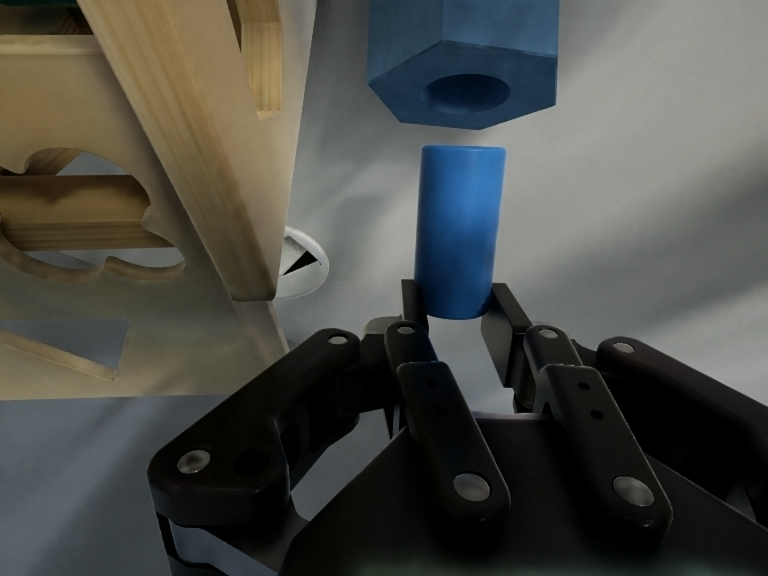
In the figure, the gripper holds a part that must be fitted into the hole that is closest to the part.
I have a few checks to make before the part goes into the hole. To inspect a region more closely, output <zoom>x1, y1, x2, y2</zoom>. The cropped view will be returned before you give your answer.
<zoom>260, 10, 650, 400</zoom>
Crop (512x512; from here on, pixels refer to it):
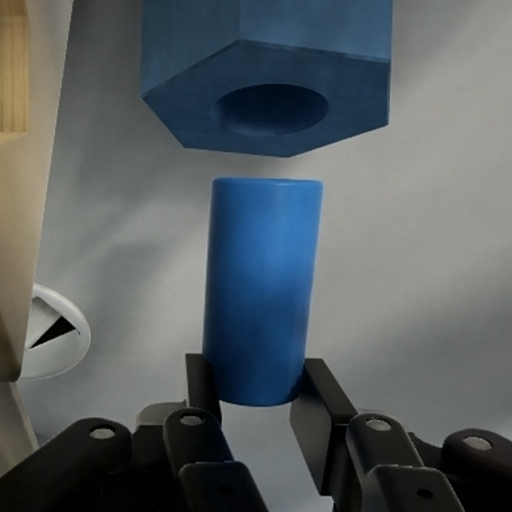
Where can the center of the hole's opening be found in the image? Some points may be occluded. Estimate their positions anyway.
(268, 112)
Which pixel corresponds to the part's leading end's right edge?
(324, 180)
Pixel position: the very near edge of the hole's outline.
(269, 83)
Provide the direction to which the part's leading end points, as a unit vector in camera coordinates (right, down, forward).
[0.03, -0.95, -0.31]
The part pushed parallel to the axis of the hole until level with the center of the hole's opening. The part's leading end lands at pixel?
(269, 116)
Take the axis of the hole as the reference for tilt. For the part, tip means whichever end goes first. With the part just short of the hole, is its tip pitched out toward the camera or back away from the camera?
Out toward the camera
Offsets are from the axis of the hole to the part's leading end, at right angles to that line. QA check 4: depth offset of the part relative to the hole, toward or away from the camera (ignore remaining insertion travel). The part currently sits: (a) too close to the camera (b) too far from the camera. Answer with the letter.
b
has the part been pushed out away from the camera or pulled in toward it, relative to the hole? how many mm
pushed out away from the camera, 2.3 mm
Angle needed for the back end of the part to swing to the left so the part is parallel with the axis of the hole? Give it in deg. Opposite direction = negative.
-3
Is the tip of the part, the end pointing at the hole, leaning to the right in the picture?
Yes
